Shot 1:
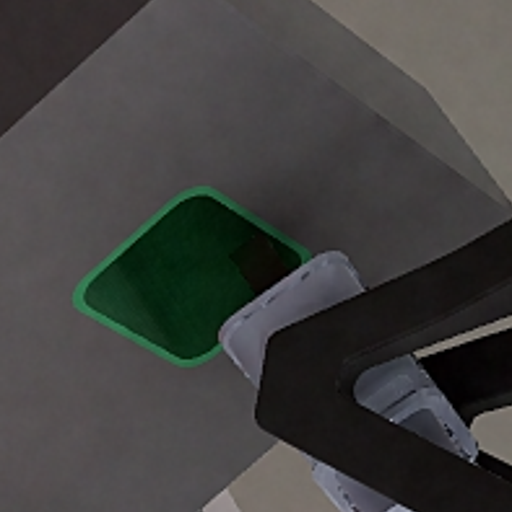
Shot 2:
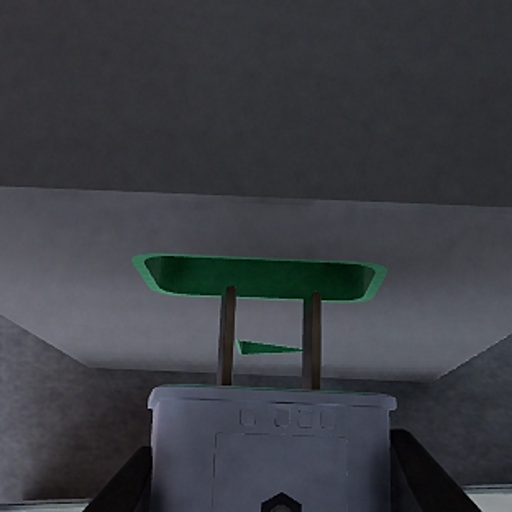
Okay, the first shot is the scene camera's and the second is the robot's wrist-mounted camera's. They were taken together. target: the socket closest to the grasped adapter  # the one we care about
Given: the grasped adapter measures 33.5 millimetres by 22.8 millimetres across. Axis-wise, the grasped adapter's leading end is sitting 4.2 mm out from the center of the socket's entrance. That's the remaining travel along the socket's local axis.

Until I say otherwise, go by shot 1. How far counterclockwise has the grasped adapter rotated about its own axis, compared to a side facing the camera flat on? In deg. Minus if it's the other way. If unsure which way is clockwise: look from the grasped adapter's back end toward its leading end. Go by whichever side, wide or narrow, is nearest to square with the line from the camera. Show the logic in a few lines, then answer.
Across its leading end, its midline runs from (242, 273) to (275, 249)
Square to the camera, that would run from (242, 273) to (275, 250)
So it's rolled about 2° counterclockwise
=> +2
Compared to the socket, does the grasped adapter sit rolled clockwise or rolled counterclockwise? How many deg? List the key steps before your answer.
Across its leading end, its midline runs from (242, 273) to (275, 249)
Matched to the socket, that would run from (244, 274) to (274, 248)
So it's rolled about 11° clockwise
=> clockwise, 11°
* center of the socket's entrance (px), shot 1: (194, 279)
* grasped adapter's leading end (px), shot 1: (259, 261)
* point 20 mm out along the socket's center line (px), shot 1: (255, 370)
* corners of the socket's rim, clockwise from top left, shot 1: (72, 297), (196, 186), (312, 261), (193, 366)
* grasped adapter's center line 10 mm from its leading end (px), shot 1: (290, 306)
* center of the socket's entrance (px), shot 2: (260, 280)
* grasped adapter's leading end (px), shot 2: (270, 292)
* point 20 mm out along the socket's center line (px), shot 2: (253, 405)
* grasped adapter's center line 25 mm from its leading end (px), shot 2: (265, 469)
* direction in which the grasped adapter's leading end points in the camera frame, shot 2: [0.02, -0.92, 0.40]
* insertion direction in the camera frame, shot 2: [0.04, -0.92, 0.40]
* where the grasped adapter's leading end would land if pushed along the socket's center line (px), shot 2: (272, 266)
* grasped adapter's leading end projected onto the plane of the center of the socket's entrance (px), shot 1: (246, 242)
